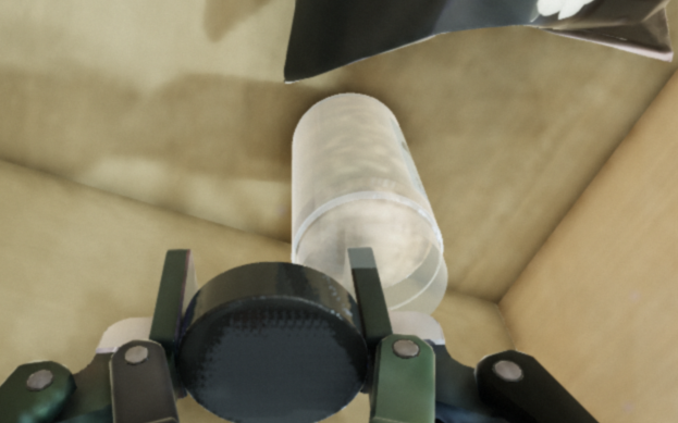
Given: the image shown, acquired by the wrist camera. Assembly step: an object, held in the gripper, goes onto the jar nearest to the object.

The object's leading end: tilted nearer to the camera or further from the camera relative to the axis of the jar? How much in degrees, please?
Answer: further, 1°

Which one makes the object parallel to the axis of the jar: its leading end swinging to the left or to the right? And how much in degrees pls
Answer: right, 1°

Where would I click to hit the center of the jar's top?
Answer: [371, 286]

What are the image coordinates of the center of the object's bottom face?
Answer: [272, 332]

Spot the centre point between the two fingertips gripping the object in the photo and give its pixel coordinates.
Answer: [271, 271]

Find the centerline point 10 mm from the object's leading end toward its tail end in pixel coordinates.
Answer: [272, 362]

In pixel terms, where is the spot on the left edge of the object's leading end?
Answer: [185, 338]

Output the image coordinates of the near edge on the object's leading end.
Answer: [261, 260]

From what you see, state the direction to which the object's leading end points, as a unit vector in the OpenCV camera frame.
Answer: [0.02, -0.57, 0.82]

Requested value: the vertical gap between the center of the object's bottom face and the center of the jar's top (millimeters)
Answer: 14 mm

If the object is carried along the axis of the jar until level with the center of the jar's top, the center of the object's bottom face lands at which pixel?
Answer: [273, 295]
